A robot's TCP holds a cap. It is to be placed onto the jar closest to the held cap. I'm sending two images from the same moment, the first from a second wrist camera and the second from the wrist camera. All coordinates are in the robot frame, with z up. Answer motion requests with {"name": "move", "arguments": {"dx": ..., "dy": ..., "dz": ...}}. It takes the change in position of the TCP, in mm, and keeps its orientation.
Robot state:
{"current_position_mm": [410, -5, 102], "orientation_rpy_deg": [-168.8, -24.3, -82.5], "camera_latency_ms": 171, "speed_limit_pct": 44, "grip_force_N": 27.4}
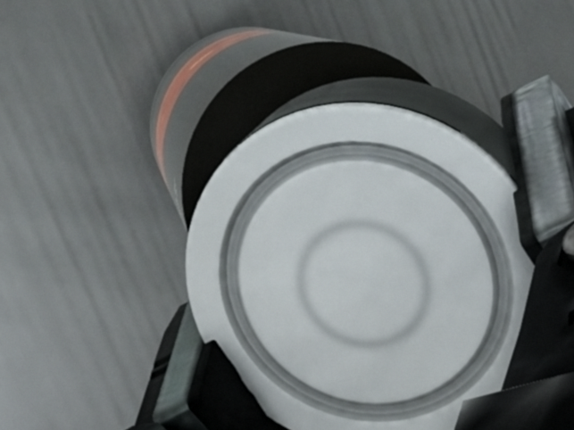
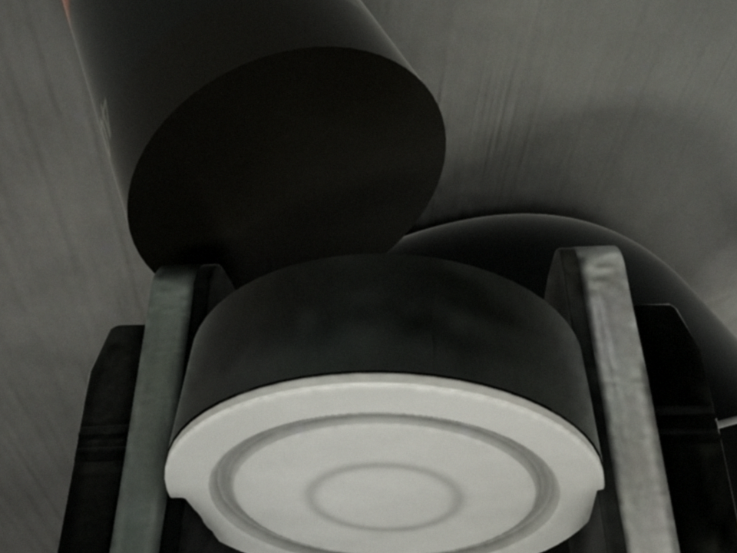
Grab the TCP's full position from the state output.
[410, -5, 102]
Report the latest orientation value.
[-168.8, -24.3, -82.5]
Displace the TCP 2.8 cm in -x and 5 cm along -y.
{"name": "move", "arguments": {"dx": -28, "dy": -50, "dz": 0}}
